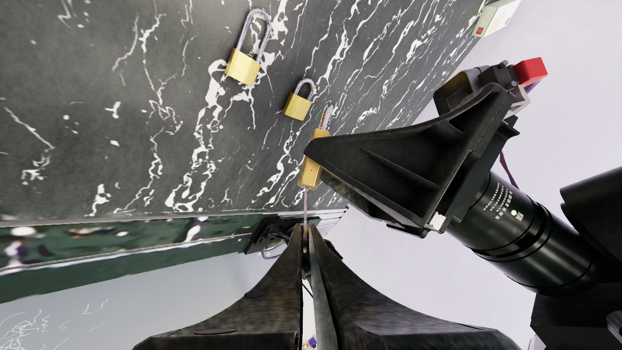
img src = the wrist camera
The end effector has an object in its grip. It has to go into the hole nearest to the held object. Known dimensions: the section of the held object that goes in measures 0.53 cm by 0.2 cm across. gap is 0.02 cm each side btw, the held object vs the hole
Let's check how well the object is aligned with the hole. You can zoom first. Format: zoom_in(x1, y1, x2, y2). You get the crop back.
zoom_in(240, 150, 340, 250)
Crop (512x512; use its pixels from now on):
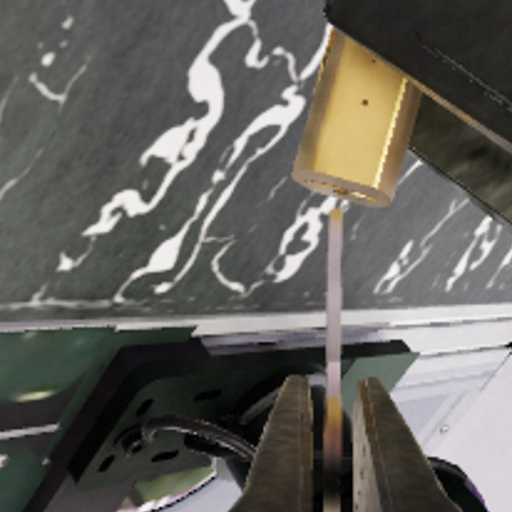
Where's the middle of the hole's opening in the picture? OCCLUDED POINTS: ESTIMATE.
(340, 192)
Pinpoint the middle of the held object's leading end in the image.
(335, 208)
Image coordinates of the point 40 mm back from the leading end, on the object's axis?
(331, 509)
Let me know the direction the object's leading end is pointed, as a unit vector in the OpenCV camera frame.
[0.01, -0.99, 0.17]
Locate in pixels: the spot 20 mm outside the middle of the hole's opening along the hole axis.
(304, 323)
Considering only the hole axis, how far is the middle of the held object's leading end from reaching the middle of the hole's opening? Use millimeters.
2.9 mm
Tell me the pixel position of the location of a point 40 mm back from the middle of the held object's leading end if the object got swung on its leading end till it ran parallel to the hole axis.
(255, 495)
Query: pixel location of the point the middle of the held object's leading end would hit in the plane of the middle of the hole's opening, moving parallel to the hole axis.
(341, 189)
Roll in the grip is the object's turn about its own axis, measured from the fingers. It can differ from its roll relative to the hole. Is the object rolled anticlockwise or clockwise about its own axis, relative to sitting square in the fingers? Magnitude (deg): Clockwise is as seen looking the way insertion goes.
Can't tell exactly from this view: somewhere between 18° clockwise and 13° anticlockwise. I'd look again from closer, or from another side.
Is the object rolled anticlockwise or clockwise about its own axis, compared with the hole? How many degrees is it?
Hard to tell from this view: probably between 16° clockwise and 15° anticlockwise. A closer look or another angle would help.
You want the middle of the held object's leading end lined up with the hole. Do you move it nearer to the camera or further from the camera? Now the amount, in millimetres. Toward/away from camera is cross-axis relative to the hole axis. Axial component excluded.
Hard to tell from this view: somewhere between 7.0 mm nearer and 22.0 mm further. I'd look again from closer, or from another side.
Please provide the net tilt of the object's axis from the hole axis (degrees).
15°
